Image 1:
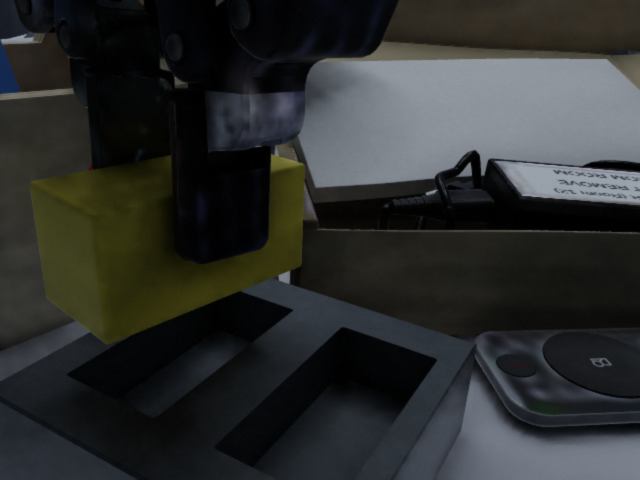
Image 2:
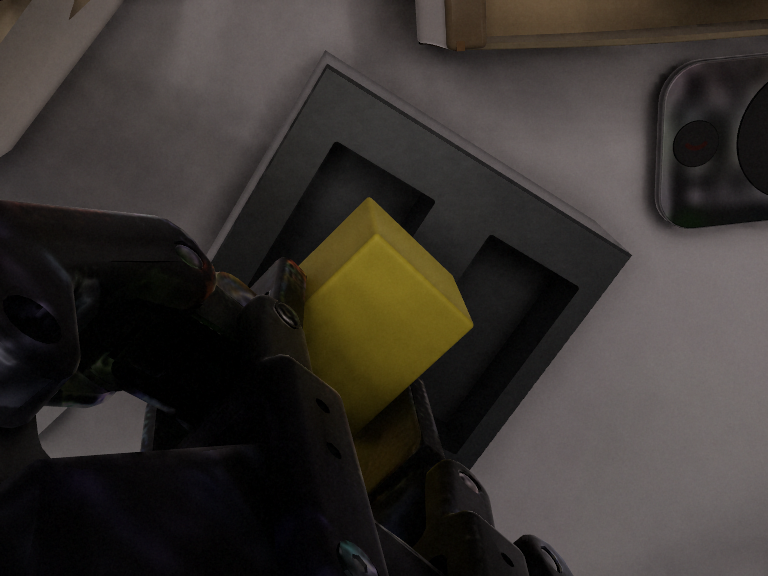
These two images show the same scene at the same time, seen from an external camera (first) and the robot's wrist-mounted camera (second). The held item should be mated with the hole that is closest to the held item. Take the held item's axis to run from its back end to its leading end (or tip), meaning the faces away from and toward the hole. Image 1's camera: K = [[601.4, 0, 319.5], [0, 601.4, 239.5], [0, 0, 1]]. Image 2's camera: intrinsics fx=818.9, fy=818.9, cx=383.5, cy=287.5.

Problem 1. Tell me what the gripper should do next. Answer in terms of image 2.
Turn the held item 13° counterclockwise, as seen from its back end. Move the held item 1 mm right and 6 mm toward the camera. Then guide it straight in.
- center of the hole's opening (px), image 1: [191, 338]
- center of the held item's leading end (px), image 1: [183, 281]
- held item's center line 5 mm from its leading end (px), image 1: [182, 264]
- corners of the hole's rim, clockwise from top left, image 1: [65, 374], [217, 283], [294, 309], [154, 418]
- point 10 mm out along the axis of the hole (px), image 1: [190, 307]
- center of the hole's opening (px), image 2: [324, 269]
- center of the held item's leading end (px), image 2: [324, 321]
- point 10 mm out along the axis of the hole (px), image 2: [325, 283]
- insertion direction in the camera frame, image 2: [-0.08, -0.37, 0.93]
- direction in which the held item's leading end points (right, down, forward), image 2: [-0.07, -0.36, 0.93]
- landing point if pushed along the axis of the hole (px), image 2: [323, 289]
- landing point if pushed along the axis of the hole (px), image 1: [186, 350]
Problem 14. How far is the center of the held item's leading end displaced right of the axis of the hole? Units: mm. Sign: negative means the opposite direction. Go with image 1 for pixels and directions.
-2
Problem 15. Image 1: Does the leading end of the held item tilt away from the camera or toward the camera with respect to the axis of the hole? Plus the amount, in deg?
toward, 1°
